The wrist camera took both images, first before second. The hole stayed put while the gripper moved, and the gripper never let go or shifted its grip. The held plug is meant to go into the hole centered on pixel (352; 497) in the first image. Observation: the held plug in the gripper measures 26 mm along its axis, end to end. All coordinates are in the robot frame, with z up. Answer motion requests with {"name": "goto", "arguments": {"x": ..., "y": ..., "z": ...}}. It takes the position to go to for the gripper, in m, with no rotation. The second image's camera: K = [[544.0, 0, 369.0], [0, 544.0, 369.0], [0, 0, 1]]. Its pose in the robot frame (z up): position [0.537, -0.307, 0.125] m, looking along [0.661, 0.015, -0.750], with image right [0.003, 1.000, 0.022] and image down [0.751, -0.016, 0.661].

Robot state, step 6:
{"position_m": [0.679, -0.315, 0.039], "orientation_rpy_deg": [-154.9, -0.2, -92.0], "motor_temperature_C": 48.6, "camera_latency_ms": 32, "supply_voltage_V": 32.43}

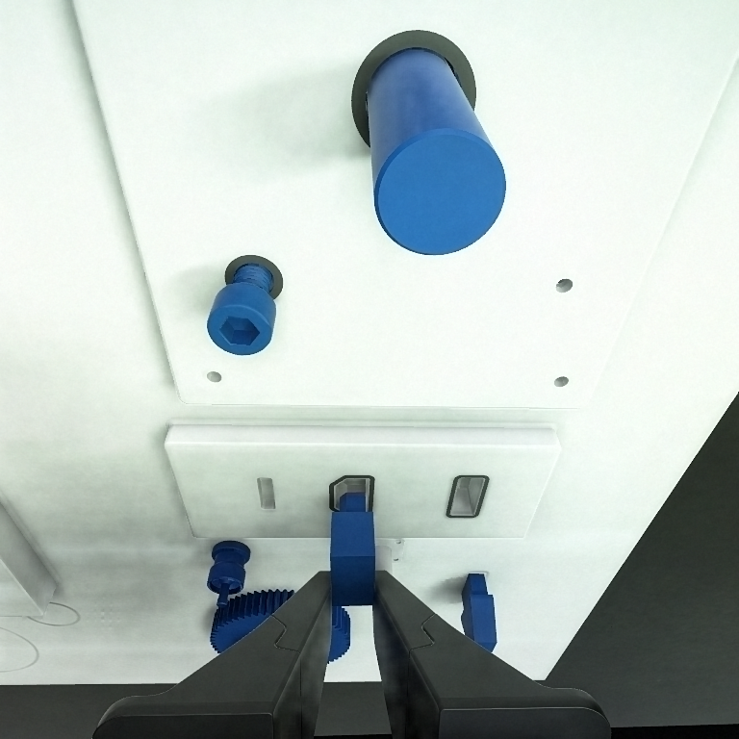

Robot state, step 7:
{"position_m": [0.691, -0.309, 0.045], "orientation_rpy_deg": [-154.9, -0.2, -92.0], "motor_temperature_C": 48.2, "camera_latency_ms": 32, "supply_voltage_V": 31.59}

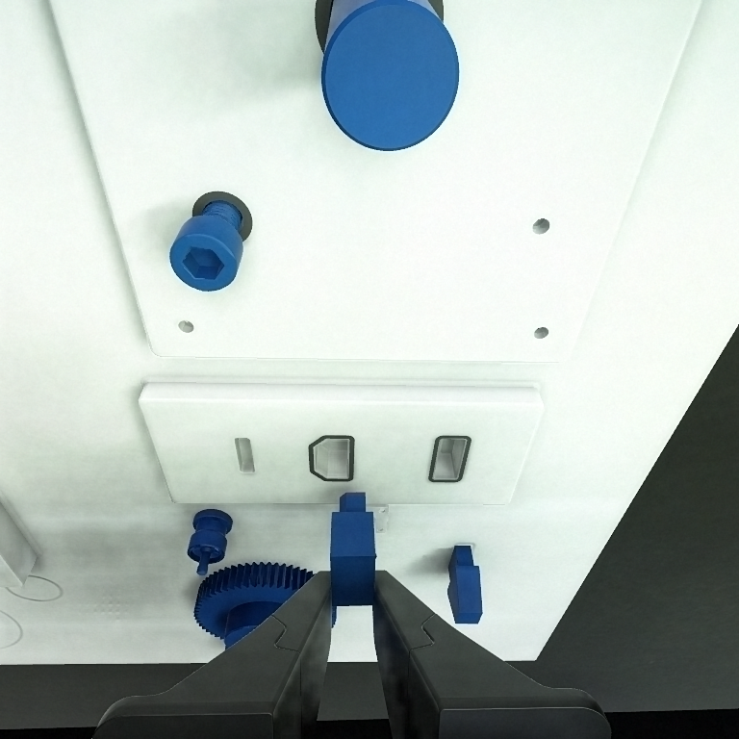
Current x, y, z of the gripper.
[0.691, -0.309, 0.045]

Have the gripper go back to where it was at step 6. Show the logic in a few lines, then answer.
Now at [0.691, -0.309, 0.045]
Move by [-0.012, -0.006, -0.006]
x: 0.691 - 0.012 = 0.679
y: -0.309 - 0.006 = -0.315
z: 0.045 - 0.006 = 0.039
Answer: {"name": "goto", "arguments": {"x": 0.679, "y": -0.315, "z": 0.039}}
